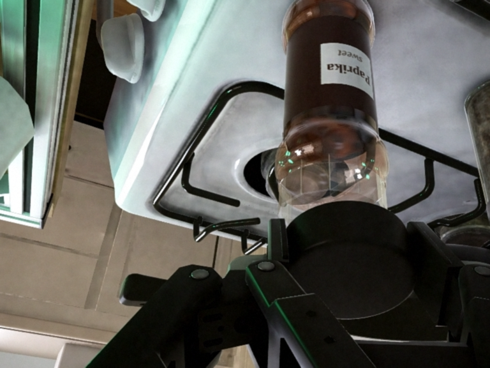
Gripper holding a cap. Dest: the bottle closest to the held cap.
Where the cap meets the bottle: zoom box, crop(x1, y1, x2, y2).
crop(220, 70, 490, 340)
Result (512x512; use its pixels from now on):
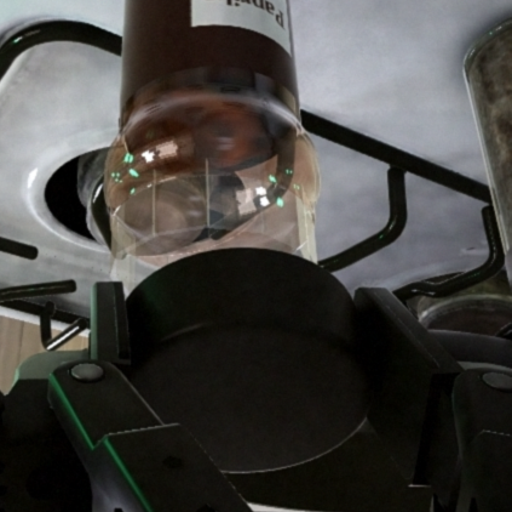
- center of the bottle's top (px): (211, 275)
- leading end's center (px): (233, 332)
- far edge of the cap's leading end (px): (237, 403)
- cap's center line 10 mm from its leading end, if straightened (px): (235, 377)
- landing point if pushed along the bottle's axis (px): (232, 283)
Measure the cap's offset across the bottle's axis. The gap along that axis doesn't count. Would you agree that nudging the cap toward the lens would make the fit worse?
No
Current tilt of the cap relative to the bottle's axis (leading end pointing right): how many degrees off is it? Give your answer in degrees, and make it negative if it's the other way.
-3
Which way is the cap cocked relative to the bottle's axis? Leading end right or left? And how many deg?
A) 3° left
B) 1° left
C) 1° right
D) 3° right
A
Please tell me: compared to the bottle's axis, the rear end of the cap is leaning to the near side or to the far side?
near side
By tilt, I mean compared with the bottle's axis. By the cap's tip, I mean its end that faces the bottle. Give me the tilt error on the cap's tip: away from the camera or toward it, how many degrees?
Away from the camera, 18°
